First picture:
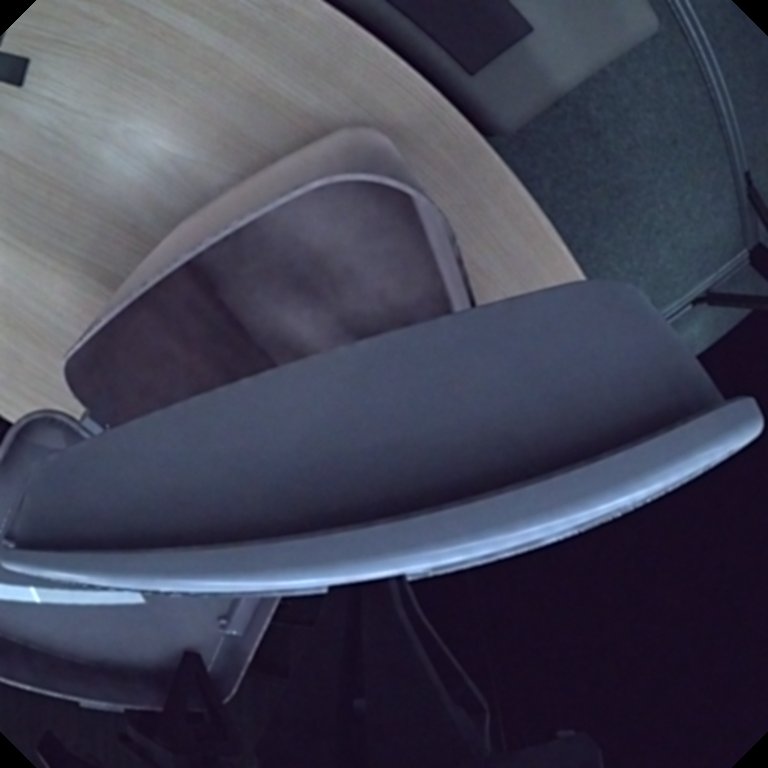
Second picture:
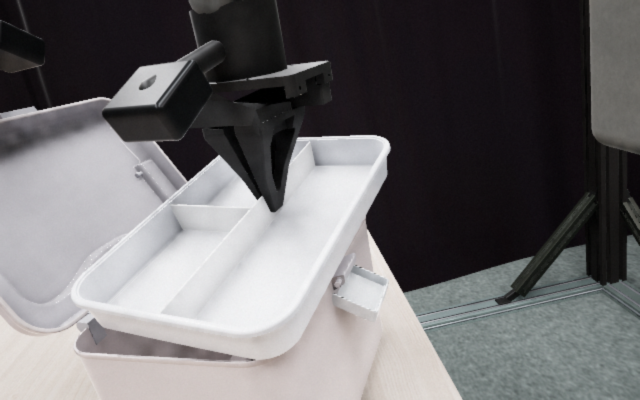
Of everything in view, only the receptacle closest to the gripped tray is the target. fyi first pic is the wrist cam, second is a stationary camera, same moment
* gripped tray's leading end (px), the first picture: [379, 513]
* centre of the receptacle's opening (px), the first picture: [329, 470]
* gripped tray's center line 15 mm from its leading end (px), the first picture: [386, 550]
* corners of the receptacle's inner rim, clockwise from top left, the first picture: [48, 375], [414, 144], [519, 507], [312, 547]
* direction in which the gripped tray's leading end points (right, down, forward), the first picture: [-0.17, -0.83, 0.53]
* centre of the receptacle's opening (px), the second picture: [242, 265]
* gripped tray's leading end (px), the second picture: [259, 235]
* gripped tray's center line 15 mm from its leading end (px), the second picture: [254, 219]
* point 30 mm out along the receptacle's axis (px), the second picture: [232, 230]
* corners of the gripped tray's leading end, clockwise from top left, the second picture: [85, 326], [246, 168], [392, 167], [286, 367]
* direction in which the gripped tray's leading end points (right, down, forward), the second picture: [0.22, 0.84, 0.49]
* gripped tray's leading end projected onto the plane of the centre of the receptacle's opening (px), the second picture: [267, 265]
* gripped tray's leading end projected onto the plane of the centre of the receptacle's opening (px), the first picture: [377, 460]

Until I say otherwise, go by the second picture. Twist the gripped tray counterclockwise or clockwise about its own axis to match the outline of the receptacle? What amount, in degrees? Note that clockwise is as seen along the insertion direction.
6° counterclockwise

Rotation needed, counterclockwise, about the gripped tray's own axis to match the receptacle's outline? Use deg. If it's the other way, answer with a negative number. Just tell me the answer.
6

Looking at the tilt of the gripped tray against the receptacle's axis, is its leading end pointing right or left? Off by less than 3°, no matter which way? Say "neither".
right

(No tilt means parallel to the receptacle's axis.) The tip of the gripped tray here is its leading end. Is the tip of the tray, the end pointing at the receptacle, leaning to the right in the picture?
Yes

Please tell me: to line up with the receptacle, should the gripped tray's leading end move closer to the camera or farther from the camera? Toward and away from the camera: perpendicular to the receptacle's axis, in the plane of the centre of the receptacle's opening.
farther

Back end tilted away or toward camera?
toward
